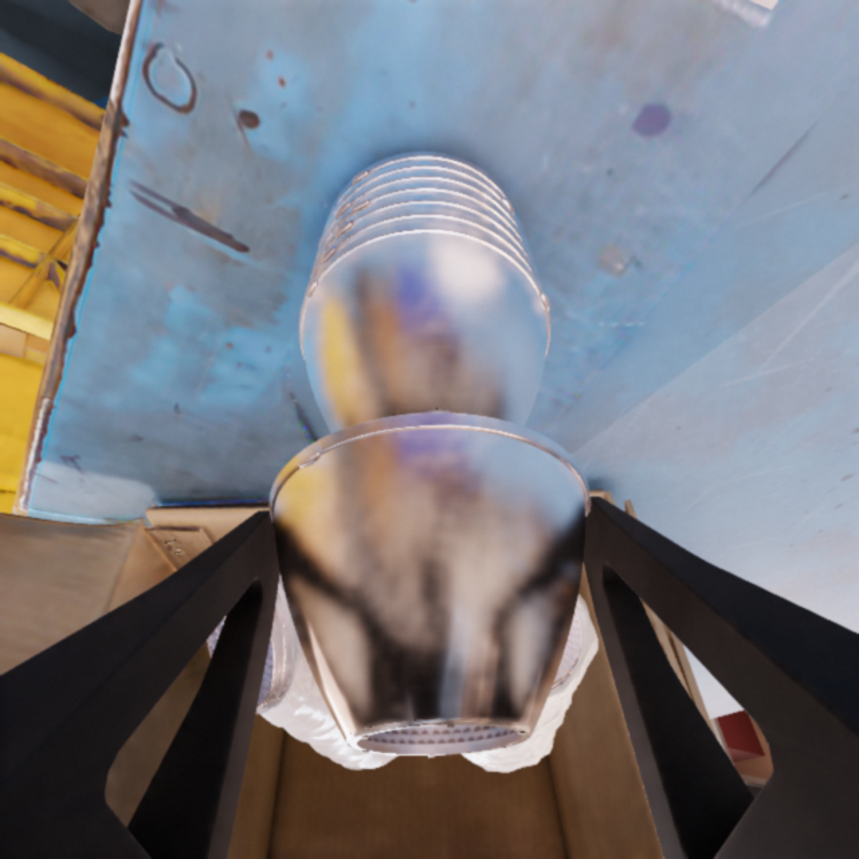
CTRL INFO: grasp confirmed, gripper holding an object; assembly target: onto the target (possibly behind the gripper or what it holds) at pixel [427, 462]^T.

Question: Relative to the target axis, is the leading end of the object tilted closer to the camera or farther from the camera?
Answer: closer
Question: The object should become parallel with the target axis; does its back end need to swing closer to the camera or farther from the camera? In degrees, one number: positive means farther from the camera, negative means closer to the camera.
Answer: -4
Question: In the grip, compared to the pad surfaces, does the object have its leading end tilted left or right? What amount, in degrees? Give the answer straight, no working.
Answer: 0 deg
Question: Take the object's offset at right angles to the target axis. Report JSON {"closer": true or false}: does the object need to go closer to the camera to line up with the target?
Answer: {"closer": true}
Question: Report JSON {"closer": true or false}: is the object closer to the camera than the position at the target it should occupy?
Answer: {"closer": false}
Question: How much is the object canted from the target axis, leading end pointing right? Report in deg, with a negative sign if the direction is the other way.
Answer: -1
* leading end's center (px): [430, 515]
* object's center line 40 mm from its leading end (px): [438, 710]
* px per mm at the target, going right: 4.4
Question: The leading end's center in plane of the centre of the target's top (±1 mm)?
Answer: no
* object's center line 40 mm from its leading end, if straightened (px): [433, 705]
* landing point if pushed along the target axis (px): [429, 488]
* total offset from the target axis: 10 mm
